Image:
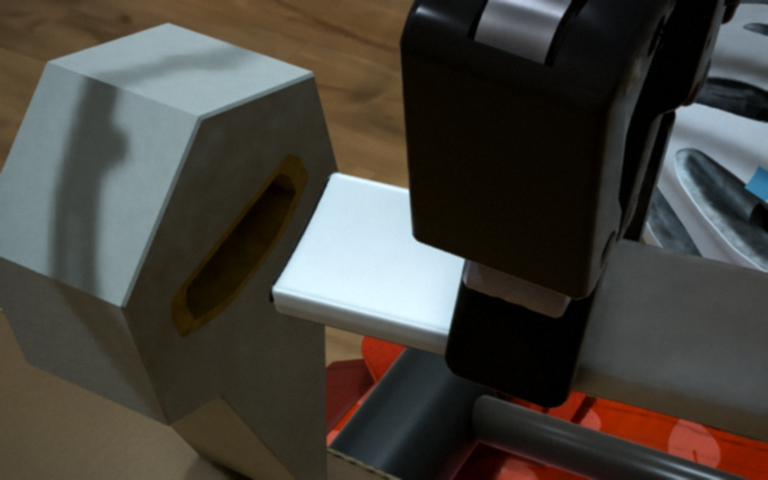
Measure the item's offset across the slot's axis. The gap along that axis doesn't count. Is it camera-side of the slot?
Yes.
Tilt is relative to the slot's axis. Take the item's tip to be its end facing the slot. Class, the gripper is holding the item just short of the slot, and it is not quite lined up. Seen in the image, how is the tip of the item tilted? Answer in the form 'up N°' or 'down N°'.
down 7°
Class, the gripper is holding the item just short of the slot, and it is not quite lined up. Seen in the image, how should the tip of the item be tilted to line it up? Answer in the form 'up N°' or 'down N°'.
up 7°
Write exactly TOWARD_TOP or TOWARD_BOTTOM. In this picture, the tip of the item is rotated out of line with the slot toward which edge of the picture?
TOWARD_BOTTOM
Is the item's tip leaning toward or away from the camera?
It's leaning toward the camera.
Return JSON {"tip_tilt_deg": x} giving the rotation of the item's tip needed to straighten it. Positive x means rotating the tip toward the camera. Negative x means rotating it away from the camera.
{"tip_tilt_deg": -9}
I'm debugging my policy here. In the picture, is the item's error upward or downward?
Upward
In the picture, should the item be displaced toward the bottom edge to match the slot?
Yes
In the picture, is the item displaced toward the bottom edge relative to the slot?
No
